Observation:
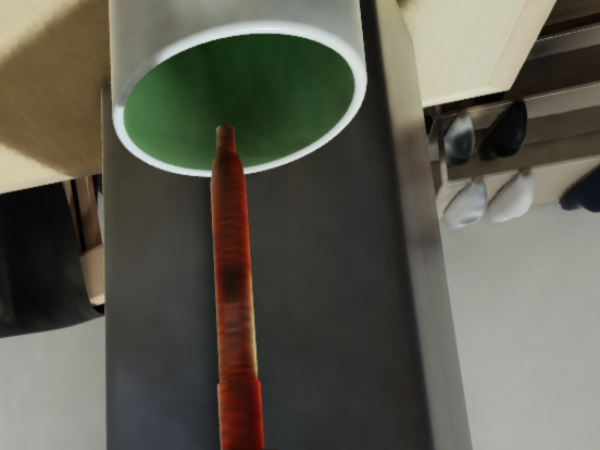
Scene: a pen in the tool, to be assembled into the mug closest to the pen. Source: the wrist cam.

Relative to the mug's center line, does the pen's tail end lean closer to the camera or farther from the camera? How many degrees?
8° closer

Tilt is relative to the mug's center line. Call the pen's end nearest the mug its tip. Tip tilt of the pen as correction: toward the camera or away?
As correction, the tip should be tilted 8° toward the camera.

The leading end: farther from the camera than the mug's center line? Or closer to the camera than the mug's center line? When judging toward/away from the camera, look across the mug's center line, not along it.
farther

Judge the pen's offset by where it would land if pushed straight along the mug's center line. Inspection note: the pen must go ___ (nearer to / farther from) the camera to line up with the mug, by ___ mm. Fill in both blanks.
Nearer to, 4 mm

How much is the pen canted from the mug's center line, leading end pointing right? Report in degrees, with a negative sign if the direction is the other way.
1
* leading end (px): (225, 129)
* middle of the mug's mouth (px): (236, 118)
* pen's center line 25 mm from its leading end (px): (228, 193)
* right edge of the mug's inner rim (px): (355, 101)
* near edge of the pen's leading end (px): (224, 123)
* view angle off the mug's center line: 59°
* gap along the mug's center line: 1 mm
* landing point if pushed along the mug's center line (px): (224, 126)
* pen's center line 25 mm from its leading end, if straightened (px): (229, 197)
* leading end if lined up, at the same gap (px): (236, 121)
